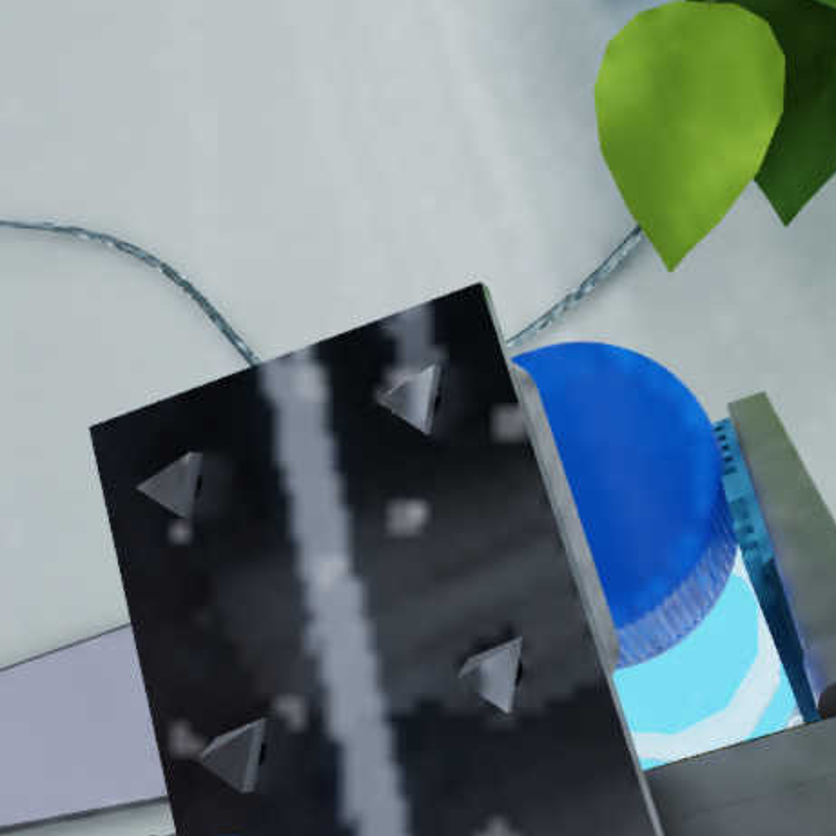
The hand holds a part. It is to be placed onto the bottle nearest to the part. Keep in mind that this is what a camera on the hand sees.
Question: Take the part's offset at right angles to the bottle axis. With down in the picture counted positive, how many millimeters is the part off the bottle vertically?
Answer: -8.3 mm
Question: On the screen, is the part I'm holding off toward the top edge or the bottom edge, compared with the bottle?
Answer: top
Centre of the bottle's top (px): (650, 621)
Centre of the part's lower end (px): (597, 528)
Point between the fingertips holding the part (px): (602, 525)
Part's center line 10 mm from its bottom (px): (580, 504)
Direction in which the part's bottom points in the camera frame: [0.30, 0.50, 0.81]
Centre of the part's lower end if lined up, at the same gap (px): (620, 583)
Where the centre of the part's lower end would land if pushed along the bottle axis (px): (629, 570)
